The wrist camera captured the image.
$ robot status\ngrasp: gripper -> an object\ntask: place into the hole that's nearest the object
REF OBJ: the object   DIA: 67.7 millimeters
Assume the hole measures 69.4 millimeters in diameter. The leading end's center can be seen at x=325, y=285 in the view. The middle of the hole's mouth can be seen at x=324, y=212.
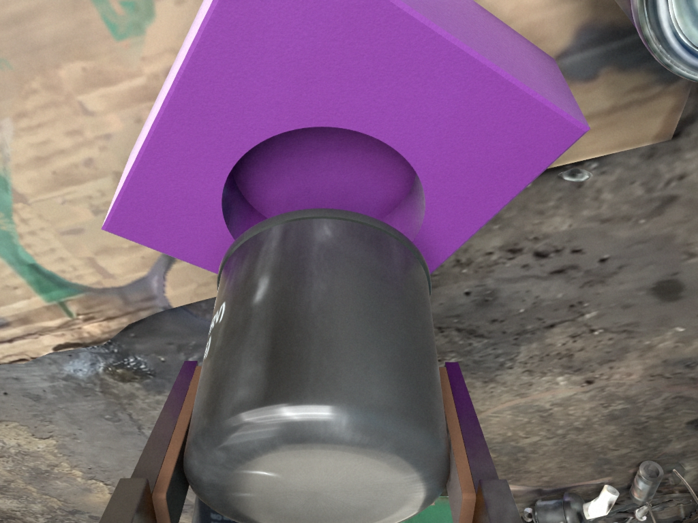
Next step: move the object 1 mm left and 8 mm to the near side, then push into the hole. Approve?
Yes. It's already straight, so go ahead.
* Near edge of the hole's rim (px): x=325, y=126
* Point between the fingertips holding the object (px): x=321, y=385
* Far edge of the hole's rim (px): x=323, y=280
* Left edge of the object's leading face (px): x=220, y=282
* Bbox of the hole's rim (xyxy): [222, 126, 424, 280]
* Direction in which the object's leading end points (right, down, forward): [0.00, -0.71, 0.71]
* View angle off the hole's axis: 42°
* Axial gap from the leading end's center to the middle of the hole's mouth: 26 mm
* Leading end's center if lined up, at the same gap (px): x=323, y=268
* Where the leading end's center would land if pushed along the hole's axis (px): x=325, y=229
